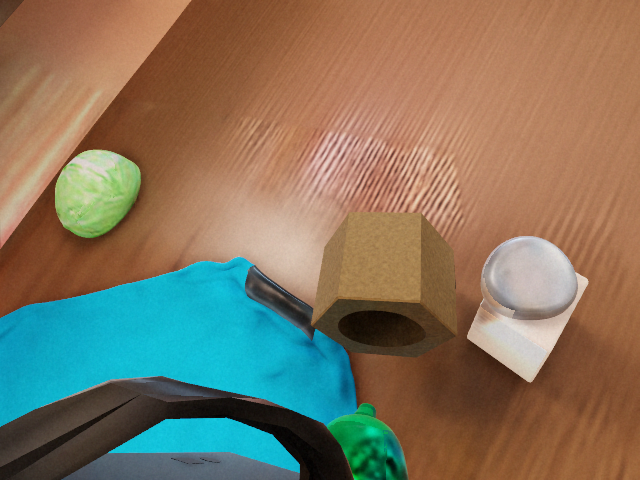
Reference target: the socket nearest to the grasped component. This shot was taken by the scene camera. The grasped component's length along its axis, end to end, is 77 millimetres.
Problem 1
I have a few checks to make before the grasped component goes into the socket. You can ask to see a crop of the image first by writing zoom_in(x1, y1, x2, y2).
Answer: zoom_in(260, 200, 540, 480)
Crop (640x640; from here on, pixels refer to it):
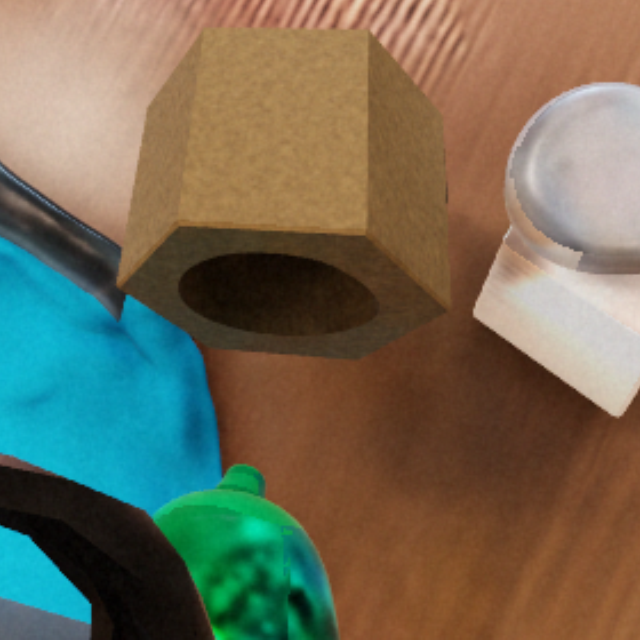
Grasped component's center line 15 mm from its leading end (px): x=230, y=595
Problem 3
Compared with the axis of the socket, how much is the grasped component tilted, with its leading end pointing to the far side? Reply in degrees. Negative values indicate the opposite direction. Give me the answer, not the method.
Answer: -3
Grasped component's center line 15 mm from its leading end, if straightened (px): x=236, y=595
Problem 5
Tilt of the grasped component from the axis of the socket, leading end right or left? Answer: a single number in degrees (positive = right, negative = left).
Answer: 3
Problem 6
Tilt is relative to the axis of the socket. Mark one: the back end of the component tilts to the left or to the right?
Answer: left
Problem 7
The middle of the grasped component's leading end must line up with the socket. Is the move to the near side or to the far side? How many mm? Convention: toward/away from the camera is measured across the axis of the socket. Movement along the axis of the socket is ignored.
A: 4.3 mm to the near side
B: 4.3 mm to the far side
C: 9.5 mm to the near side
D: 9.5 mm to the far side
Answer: B
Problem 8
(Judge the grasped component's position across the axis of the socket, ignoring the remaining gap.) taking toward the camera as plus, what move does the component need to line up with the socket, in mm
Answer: -4.3 mm
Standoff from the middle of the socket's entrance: 25.6 mm
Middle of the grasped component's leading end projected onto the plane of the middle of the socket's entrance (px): x=260, y=285
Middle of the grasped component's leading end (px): x=246, y=466
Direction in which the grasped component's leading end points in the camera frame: [0.19, -0.82, 0.54]
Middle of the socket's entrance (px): x=277, y=299
